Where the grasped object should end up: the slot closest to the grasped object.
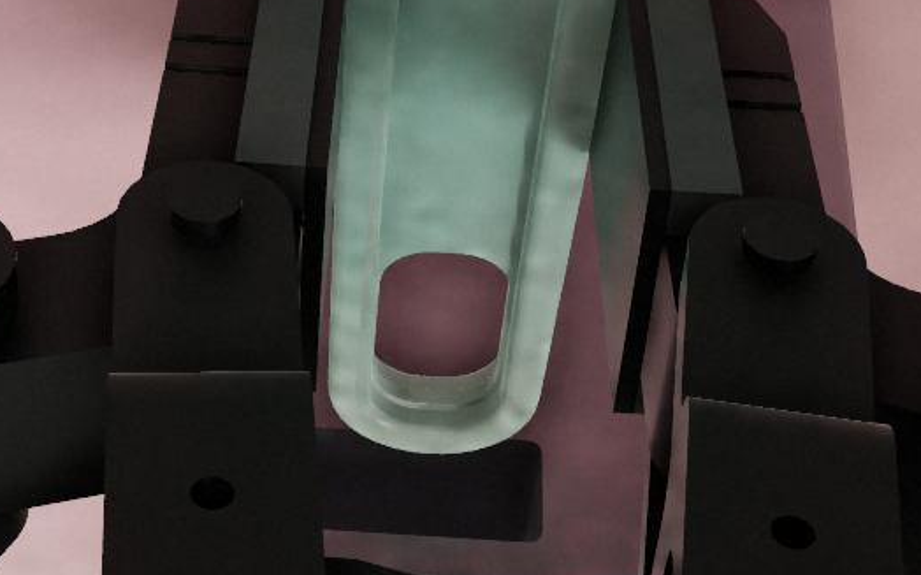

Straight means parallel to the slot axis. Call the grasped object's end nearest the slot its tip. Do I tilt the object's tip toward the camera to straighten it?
No.

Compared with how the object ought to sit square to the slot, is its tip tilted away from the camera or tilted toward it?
Toward it

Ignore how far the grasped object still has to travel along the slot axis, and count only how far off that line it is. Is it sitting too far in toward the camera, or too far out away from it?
Too far out away from it

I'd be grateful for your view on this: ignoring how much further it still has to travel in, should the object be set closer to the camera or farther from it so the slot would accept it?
closer

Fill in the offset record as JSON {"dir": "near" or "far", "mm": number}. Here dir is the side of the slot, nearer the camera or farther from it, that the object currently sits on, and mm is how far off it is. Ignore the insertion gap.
{"dir": "far", "mm": 4.7}
